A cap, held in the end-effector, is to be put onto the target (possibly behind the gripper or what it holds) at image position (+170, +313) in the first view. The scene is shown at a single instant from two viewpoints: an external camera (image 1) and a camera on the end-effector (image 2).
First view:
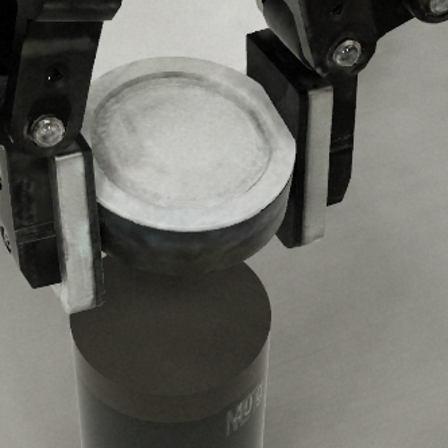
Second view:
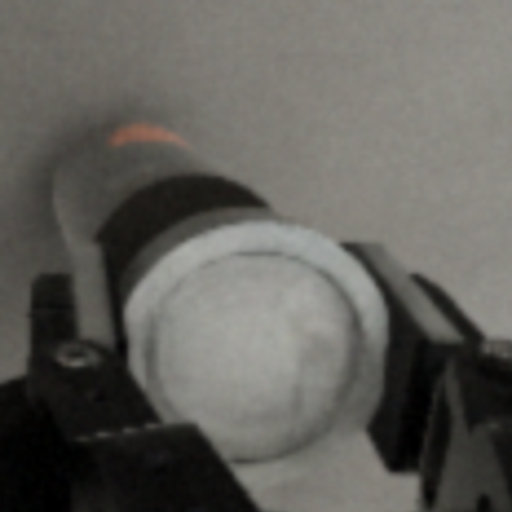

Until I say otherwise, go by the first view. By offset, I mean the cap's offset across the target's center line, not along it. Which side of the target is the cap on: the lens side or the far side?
the lens side
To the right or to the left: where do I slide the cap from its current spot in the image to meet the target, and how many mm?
To the left, 1.2 mm
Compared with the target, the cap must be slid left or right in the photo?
Left
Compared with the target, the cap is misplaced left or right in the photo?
Right
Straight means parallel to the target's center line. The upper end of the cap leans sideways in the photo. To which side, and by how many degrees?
Right, 4.1°
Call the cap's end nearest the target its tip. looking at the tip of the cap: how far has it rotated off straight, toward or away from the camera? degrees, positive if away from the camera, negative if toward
+1.5°
